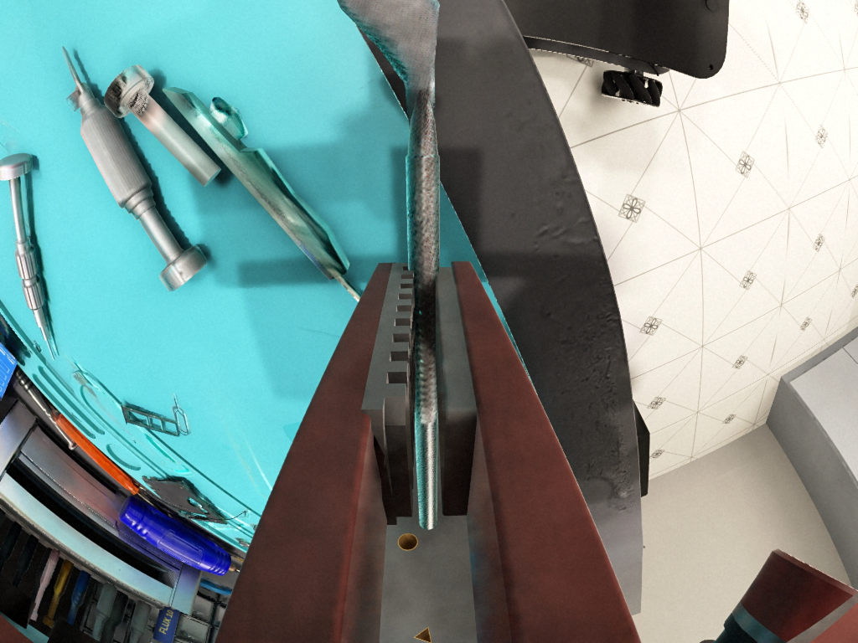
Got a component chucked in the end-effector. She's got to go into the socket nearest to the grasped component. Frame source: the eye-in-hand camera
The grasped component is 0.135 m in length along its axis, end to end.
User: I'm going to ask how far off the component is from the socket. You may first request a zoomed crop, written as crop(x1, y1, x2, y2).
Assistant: crop(330, 460, 460, 590)
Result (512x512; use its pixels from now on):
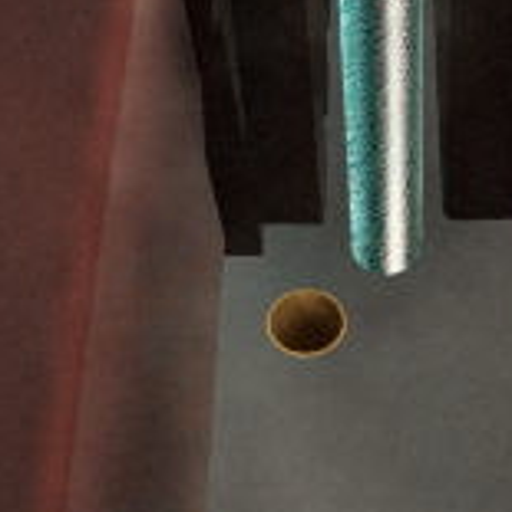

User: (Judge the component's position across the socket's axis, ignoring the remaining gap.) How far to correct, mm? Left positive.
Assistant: 7.1 mm

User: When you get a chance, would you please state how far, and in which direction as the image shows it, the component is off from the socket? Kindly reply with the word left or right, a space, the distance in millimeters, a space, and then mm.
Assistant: right 7.1 mm
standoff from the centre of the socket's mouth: 15.3 mm
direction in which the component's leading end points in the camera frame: [0.01, 0.88, 0.47]
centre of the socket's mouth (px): [306, 322]
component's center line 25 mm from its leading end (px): [383, 56]
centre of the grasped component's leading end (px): [386, 250]
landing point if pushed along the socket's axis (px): [390, 321]

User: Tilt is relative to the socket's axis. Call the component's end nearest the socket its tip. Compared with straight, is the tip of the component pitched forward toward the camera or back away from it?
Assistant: The tip is pitched forward toward the camera.
